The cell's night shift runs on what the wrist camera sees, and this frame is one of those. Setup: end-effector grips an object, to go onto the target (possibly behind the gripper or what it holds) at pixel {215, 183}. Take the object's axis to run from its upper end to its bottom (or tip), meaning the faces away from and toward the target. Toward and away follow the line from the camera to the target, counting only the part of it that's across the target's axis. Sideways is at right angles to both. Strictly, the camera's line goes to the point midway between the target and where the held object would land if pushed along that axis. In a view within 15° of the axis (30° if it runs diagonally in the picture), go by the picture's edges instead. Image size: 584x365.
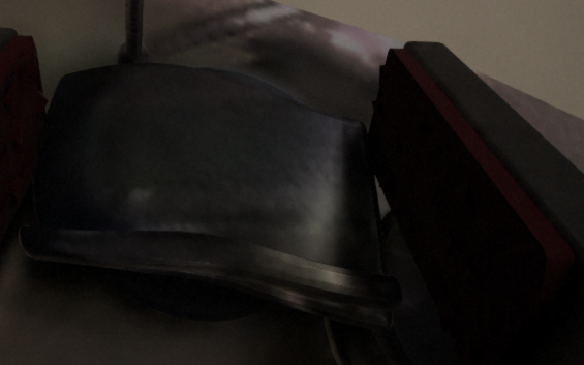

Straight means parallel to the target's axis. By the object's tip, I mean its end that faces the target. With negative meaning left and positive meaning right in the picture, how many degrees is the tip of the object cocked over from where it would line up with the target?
9.8°

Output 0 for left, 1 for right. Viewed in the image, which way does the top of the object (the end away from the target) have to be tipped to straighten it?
1

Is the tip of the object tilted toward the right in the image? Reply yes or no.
yes

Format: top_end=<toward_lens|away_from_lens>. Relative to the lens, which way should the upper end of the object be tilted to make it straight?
top_end=toward_lens

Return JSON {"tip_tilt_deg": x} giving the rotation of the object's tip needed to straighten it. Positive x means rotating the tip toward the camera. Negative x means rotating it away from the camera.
{"tip_tilt_deg": -5.2}
